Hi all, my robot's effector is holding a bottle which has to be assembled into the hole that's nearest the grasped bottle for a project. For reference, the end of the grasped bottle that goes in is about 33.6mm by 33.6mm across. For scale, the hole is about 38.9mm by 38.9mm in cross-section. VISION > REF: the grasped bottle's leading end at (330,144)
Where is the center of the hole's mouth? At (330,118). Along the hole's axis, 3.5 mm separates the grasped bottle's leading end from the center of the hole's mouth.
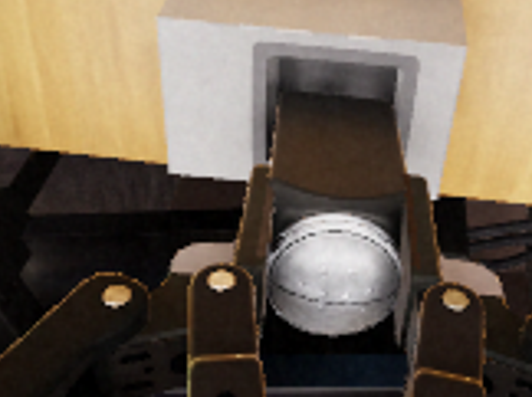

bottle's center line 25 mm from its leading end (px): (331,188)
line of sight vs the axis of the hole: 34 degrees
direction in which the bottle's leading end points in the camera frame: [0.00, -0.49, 0.87]
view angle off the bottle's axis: 28 degrees
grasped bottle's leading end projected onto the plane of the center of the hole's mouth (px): (331,137)
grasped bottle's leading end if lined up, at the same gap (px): (329,124)
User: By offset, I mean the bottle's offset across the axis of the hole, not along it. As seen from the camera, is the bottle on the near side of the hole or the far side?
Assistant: far
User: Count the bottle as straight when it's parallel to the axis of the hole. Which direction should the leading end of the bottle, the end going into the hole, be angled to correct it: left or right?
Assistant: right
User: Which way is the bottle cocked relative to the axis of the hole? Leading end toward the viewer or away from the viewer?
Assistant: away
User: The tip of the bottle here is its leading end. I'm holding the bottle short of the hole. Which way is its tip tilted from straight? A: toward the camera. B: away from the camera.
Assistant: B
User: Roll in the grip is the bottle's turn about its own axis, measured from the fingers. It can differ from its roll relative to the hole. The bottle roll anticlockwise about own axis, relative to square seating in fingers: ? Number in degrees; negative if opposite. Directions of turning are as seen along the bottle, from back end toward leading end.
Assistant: -2
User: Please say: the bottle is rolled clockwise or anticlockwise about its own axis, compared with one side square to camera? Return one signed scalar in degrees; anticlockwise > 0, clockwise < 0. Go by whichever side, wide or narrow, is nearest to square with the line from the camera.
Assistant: -8
